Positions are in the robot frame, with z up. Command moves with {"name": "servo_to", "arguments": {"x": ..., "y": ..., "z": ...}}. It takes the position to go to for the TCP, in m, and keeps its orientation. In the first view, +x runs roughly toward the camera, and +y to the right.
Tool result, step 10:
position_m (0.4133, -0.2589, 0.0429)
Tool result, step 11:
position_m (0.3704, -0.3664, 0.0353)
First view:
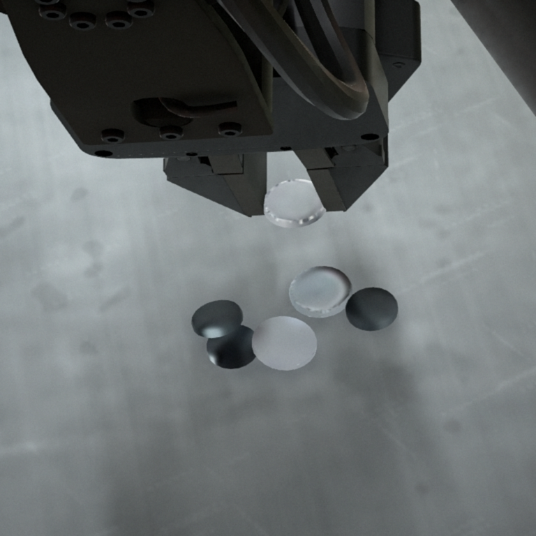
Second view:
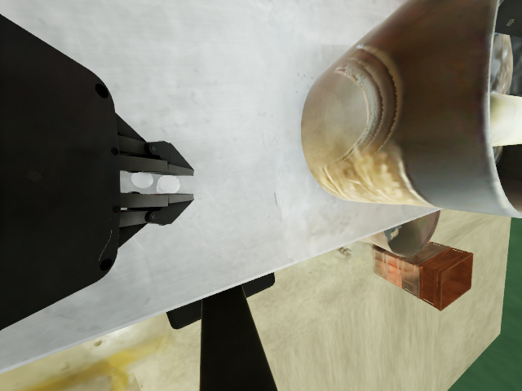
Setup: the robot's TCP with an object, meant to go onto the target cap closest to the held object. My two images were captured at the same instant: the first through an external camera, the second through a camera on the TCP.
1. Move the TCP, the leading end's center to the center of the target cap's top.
{"name": "servo_to", "arguments": {"x": 0.3799, "y": -0.3620, "z": 0.0084}}

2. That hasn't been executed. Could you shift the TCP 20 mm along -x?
{"name": "servo_to", "arguments": {"x": 0.3504, "y": -0.3664, "z": 0.0353}}

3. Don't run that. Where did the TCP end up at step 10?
(0.4133, -0.2589, 0.0429)

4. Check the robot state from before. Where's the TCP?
(0.3704, -0.3664, 0.0353)
